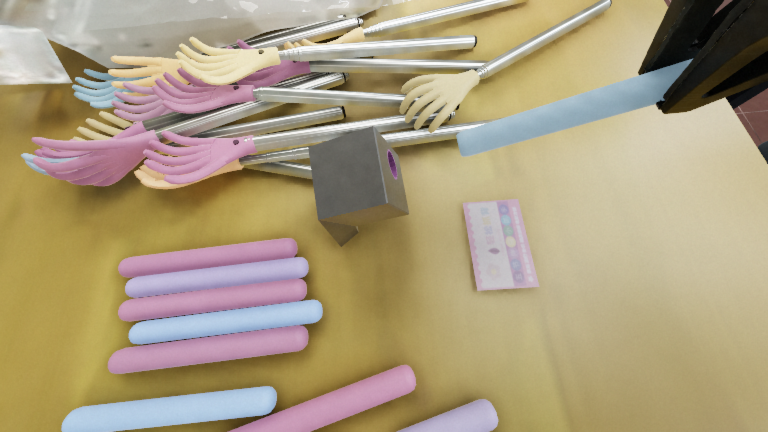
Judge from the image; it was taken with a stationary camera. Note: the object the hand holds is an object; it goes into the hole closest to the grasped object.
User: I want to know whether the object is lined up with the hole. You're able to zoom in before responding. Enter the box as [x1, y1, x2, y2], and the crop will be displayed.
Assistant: [370, 60, 620, 310]
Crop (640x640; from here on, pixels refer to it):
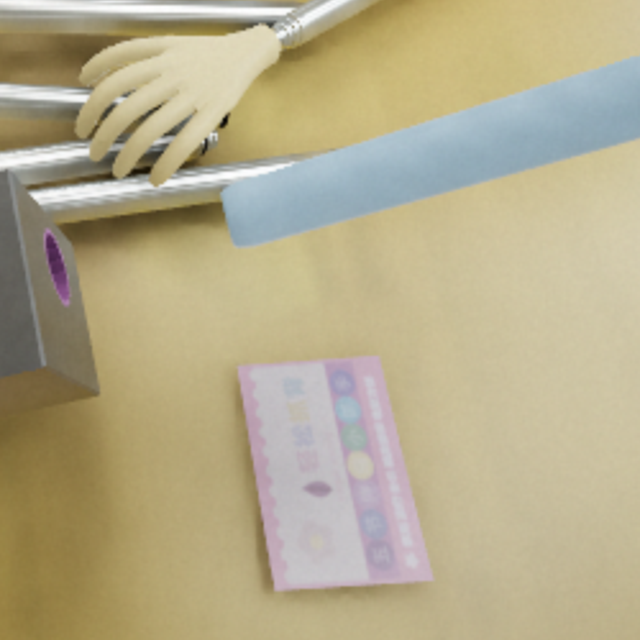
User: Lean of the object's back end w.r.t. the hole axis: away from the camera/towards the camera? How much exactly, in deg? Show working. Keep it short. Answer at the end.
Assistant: If it were straight, the object would be seen about 92° from end-on
It's seen about 89° from end-on
Its back end leans 92 - 89 = 3° towards the camera, so its leading end points away from the camera
Answer: towards, 3 degrees
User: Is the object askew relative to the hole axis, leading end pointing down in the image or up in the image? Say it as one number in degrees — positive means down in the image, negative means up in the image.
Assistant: 1
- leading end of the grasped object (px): (227, 219)
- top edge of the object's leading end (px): (219, 188)
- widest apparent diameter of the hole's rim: 70 px
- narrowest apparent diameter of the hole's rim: 14 px
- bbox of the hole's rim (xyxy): [46, 233, 68, 301]
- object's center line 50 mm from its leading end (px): (525, 130)
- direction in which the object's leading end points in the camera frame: [-0.92, 0.21, 0.33]
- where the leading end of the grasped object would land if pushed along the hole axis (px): (59, 266)
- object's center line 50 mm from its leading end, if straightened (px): (520, 138)
